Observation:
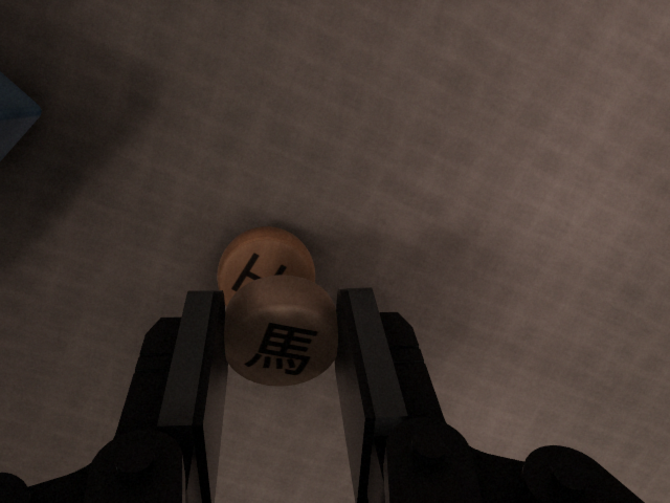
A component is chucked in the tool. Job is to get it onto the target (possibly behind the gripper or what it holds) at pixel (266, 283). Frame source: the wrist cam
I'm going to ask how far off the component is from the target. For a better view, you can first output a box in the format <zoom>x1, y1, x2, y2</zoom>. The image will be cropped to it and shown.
<zoom>200, 210, 420, 430</zoom>
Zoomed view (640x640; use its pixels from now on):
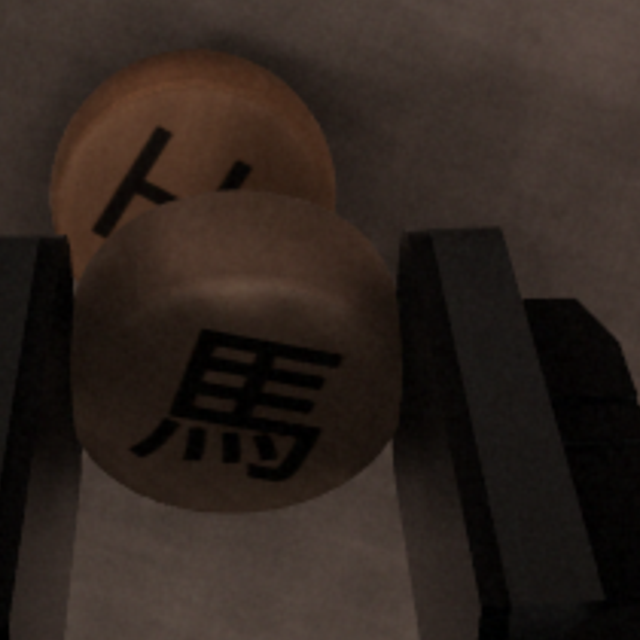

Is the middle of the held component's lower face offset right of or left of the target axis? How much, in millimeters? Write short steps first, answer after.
Leading end at (236, 306), target at (194, 216)
Gap along the axis ≈ 19.3 mm
Pushed straight on, it lands at (230, 208)
Its miss has a component of 35.7 px right
Scale that way ≈ 11.59 px/mm
Offset = 35.7 / 11.59 = 3.1 mm
So: 3.1 mm right

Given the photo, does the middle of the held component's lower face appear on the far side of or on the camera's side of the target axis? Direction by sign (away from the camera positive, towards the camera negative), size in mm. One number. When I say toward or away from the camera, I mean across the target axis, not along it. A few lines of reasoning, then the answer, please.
Leading end at (236, 306), target at (194, 216)
Gap along the axis ≈ 19.3 mm
Pushed straight on, it lands at (230, 208)
Its miss has a component of 5.6 px towards the camera
Scale that way ≈ 10.63 px/mm
Offset = 5.6 / 10.63 = 0.5 mm
So: -0.5

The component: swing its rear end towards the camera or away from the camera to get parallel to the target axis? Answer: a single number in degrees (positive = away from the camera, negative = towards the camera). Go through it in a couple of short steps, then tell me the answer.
Leading end at (236, 306)
10 mm back along its center line: (238, 403)
If it were straight, that would be at (240, 369)
The difference has a component of 37.6 px away from the camera
At about 12.47 px/mm, that's 37.6 / 12.47 = 3.0 mm
Its rear end leans asin(3.0 / 10) = 17° that way, so its leading end points towards the camera
So: -17

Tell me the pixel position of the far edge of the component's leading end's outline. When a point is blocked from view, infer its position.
(240, 417)

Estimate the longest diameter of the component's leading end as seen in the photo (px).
322

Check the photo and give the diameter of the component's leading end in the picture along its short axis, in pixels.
233

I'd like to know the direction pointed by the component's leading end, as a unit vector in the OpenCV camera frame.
[-0.09, -0.61, 0.79]

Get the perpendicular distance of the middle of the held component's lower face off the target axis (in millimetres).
3.1
